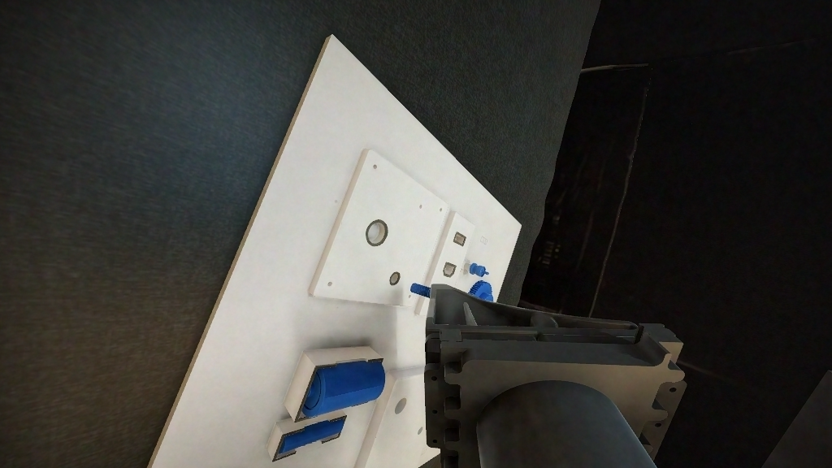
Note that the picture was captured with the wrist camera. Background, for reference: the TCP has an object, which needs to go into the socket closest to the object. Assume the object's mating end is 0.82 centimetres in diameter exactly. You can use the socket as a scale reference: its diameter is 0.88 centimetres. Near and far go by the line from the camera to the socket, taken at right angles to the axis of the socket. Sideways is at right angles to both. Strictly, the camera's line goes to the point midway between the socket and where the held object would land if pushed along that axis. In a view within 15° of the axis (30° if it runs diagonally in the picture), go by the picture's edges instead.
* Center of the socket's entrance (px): [394, 278]
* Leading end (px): [413, 287]
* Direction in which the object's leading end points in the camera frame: [-0.84, -0.16, 0.52]
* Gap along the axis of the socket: 22.7 mm
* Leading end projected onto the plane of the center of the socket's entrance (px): [395, 278]
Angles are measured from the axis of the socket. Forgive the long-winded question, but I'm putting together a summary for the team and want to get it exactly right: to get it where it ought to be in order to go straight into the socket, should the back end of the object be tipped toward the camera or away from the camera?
Toward
